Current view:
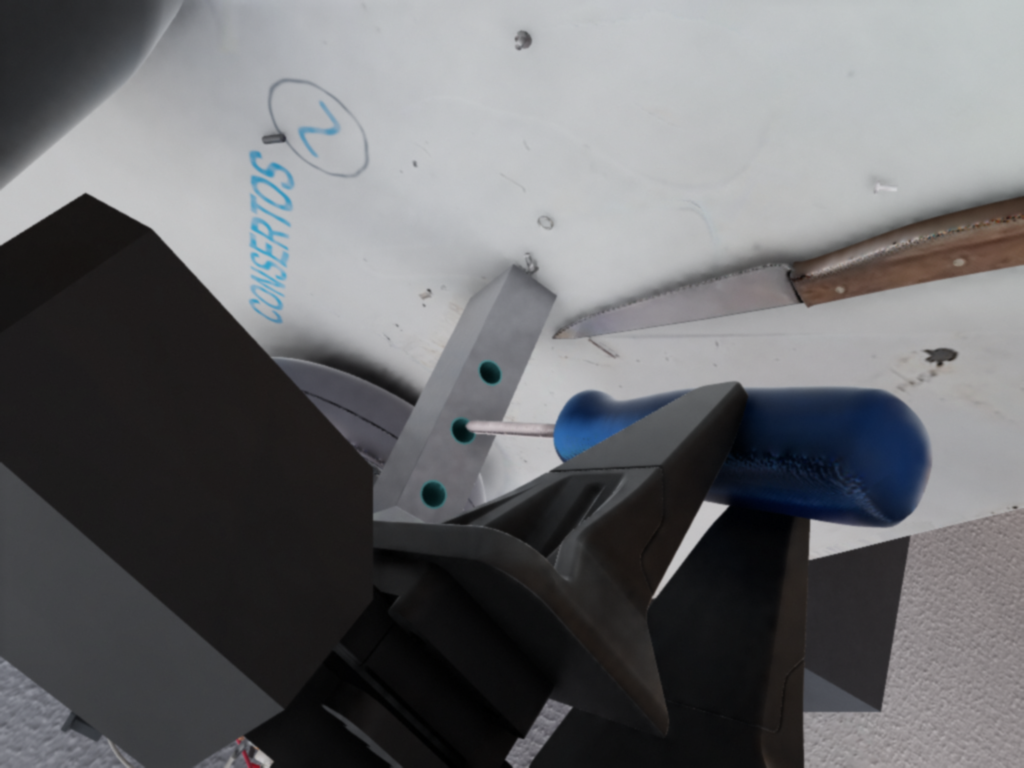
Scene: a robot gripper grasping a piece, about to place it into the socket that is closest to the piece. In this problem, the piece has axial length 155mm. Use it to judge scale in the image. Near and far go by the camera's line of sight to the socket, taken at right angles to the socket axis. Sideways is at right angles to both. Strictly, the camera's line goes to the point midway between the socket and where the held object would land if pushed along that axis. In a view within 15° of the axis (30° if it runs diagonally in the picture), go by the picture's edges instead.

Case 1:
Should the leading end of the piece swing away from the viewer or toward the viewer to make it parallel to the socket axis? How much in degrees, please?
5.8° toward
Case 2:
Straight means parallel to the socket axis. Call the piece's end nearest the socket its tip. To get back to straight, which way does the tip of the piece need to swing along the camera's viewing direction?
Toward the camera
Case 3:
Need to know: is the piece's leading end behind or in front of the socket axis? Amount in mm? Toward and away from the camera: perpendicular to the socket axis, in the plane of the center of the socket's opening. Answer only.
2 mm in front
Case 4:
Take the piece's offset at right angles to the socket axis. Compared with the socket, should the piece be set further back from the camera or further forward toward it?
Further back
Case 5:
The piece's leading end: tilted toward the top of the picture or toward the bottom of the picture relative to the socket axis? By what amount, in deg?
13.1° up
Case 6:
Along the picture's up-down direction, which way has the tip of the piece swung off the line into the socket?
Upward
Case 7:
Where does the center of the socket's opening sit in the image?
[463, 430]
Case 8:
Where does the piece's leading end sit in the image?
[466, 426]
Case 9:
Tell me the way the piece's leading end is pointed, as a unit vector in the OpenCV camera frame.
[-0.50, 0.02, 0.86]
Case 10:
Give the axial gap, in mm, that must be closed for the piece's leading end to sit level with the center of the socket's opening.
7 mm
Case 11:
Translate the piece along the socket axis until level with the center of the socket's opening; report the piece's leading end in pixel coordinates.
[457, 430]
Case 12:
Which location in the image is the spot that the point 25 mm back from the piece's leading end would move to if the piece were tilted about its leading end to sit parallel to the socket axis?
[501, 409]
